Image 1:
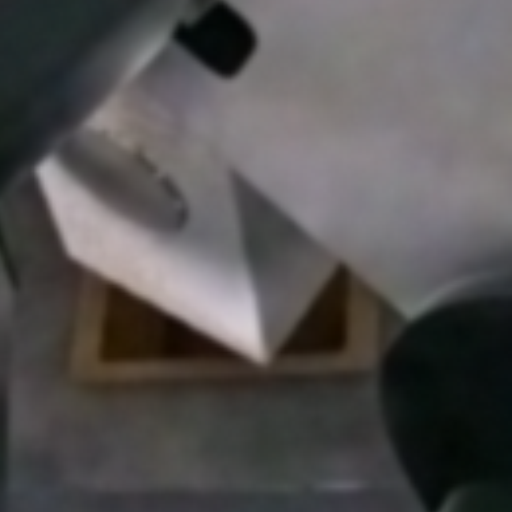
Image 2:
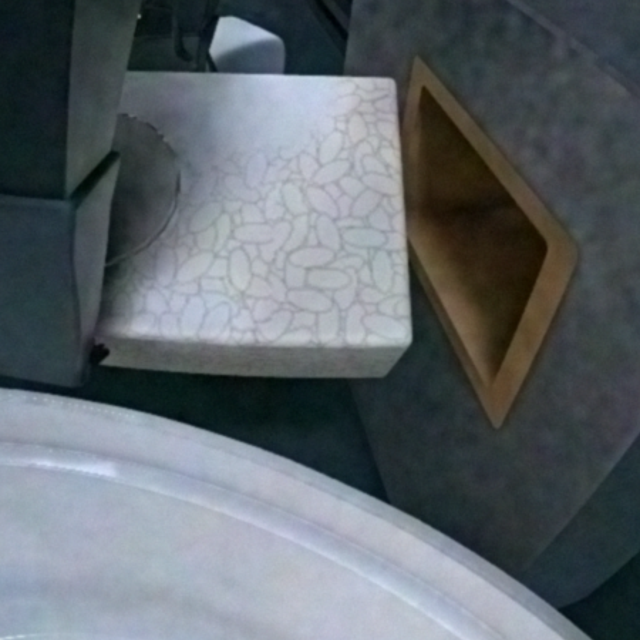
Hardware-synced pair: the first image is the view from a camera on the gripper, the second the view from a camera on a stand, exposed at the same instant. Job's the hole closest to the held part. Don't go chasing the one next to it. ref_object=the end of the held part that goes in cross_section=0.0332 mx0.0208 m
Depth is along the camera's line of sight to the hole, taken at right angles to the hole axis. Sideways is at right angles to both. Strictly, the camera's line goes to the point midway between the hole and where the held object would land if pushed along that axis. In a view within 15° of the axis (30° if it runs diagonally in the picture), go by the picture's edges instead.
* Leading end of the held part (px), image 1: [207, 254]
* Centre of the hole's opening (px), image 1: [225, 280]
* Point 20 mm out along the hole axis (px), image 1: [176, 214]
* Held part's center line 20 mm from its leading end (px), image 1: [187, 173]
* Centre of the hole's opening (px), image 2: [455, 227]
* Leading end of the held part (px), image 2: [392, 232]
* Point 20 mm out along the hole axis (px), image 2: [302, 240]
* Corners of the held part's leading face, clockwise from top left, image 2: [396, 74], [414, 345], [387, 378], [378, 156]
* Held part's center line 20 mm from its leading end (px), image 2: [231, 229]
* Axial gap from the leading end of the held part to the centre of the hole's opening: 9 mm
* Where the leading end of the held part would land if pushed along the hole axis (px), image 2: [454, 226]
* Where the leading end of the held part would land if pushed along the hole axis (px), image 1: [226, 280]
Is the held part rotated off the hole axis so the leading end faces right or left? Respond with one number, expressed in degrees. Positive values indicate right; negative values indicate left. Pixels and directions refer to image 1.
-12
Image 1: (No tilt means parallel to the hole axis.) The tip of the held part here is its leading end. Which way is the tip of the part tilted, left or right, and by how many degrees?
Left, 12 degrees
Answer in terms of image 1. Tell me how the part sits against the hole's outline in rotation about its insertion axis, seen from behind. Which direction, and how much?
Clockwise, 28 degrees
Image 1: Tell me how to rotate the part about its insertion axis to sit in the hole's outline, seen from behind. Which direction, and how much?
Counterclockwise, 28 degrees
